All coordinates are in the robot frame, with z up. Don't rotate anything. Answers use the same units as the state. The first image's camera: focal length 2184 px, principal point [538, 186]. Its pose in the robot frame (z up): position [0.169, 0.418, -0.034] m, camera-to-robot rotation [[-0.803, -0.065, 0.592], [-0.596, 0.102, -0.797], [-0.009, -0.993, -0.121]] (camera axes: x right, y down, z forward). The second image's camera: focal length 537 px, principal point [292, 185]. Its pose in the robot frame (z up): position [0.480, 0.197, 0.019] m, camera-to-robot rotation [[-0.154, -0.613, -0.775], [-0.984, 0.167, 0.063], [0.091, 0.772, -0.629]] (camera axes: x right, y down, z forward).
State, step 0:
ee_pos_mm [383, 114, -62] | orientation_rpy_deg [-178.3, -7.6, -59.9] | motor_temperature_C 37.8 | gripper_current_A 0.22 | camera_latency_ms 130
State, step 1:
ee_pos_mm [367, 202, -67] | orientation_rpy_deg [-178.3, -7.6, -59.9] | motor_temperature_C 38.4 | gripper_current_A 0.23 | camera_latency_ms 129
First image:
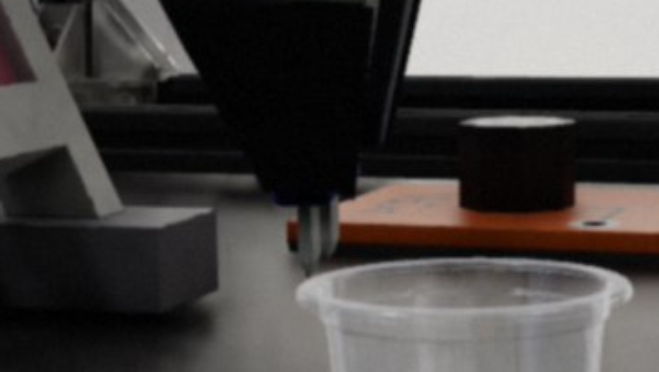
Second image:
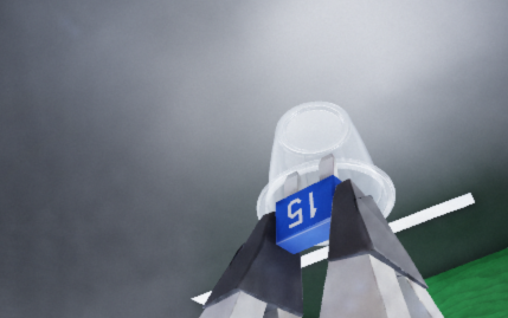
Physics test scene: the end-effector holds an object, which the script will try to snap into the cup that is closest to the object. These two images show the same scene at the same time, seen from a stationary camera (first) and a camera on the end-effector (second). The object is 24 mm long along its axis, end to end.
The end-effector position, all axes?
[367, 202, -67]

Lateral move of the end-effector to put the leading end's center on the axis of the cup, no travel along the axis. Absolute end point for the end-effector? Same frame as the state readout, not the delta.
[344, 199, -67]

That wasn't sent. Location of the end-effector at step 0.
[383, 114, -62]
